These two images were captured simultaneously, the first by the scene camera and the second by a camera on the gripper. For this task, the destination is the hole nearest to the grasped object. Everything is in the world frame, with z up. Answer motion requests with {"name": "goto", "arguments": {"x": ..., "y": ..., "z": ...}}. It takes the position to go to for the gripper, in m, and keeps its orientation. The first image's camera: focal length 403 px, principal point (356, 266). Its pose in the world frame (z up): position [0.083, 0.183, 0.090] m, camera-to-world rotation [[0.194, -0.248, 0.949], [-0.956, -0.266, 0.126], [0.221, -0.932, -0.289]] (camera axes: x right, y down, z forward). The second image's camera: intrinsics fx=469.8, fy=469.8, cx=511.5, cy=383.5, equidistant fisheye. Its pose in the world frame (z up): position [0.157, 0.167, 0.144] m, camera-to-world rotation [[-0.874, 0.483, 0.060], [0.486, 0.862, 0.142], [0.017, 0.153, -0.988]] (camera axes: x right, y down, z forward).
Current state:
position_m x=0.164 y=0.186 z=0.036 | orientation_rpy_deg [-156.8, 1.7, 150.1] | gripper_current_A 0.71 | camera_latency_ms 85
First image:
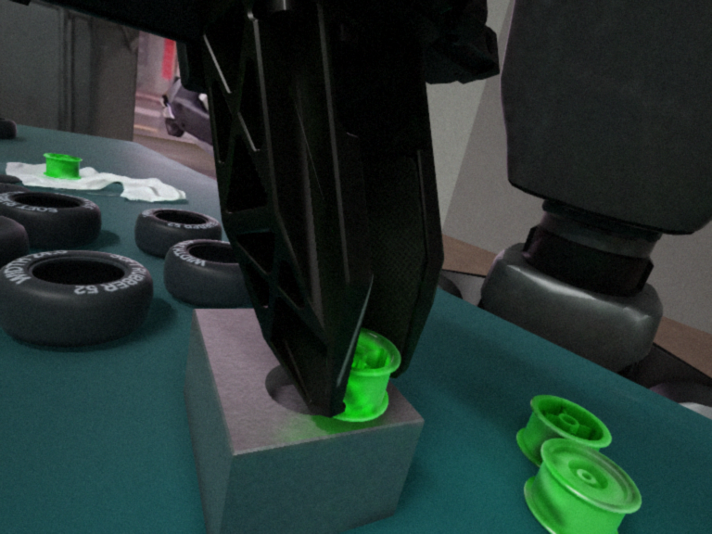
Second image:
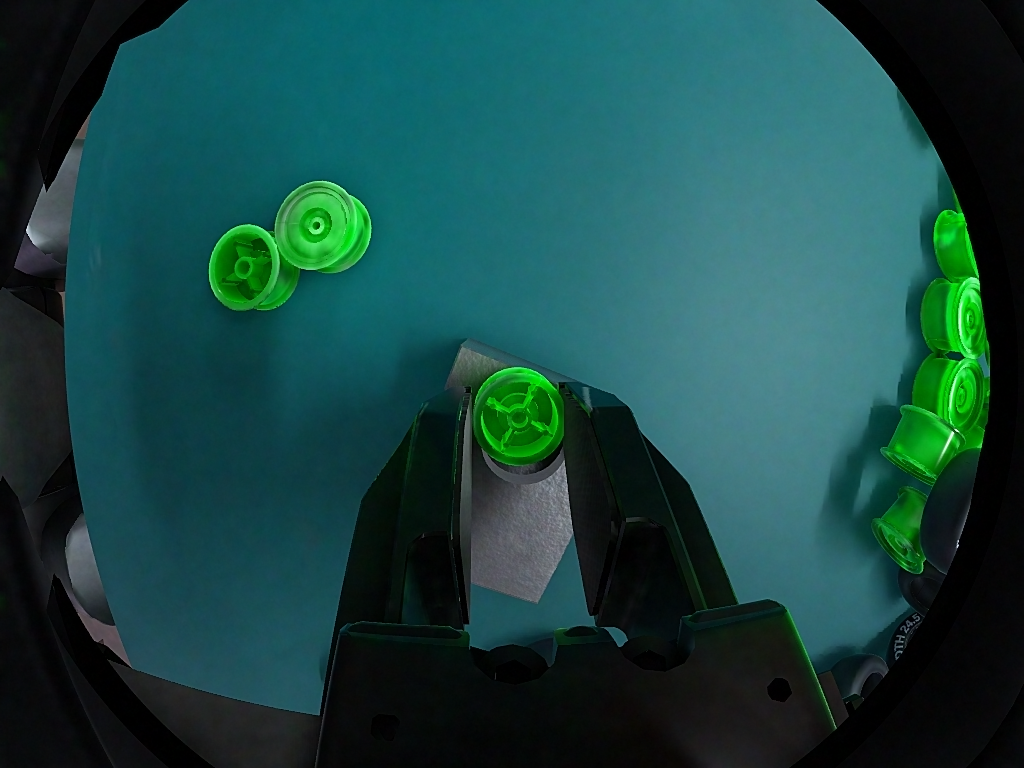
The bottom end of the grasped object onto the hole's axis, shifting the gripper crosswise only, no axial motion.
{"name": "goto", "arguments": {"x": 0.167, "y": 0.195, "z": 0.036}}
